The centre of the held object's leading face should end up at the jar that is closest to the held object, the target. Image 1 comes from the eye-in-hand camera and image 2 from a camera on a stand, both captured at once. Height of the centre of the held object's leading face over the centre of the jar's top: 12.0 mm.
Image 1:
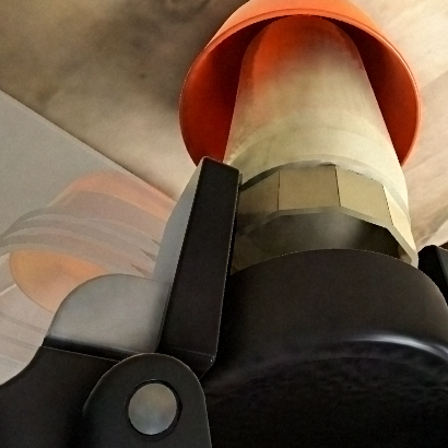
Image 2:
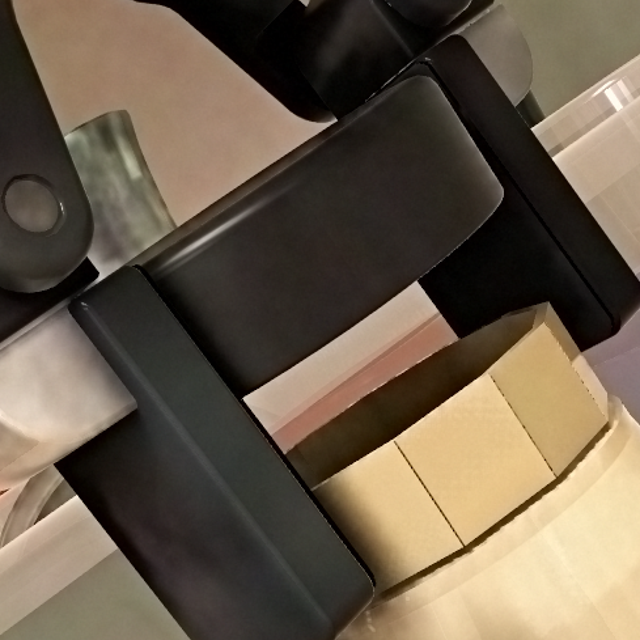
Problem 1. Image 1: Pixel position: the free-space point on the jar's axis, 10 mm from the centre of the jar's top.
[317, 327]
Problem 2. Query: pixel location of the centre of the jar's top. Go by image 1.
[315, 283]
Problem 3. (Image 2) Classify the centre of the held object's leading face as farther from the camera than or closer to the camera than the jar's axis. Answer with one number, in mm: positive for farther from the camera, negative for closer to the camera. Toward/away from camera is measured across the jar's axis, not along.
0.5
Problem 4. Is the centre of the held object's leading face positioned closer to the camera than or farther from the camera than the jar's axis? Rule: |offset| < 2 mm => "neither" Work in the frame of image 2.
neither
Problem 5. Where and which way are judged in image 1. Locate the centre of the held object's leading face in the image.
[316, 338]
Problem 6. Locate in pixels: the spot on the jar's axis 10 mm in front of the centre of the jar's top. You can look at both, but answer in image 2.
[324, 336]
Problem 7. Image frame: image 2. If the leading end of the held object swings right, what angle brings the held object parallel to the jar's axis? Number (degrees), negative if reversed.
-0.7
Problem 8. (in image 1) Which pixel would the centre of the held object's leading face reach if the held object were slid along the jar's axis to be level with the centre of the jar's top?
[314, 285]
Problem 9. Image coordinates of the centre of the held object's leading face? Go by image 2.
[310, 322]
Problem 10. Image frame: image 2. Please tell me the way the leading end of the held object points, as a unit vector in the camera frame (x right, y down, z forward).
[0.56, 0.81, 0.18]
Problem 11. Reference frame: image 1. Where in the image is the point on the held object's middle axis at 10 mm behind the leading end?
[322, 394]
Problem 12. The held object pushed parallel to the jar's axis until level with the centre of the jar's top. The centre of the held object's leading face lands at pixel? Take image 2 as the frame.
[373, 416]
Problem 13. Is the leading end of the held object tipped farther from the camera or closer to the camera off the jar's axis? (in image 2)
Farther
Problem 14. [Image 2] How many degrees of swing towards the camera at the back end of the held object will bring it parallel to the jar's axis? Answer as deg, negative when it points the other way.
-3.0
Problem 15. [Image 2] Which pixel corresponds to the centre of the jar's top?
[376, 414]
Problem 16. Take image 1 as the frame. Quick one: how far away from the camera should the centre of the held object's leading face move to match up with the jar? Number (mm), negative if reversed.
-0.5
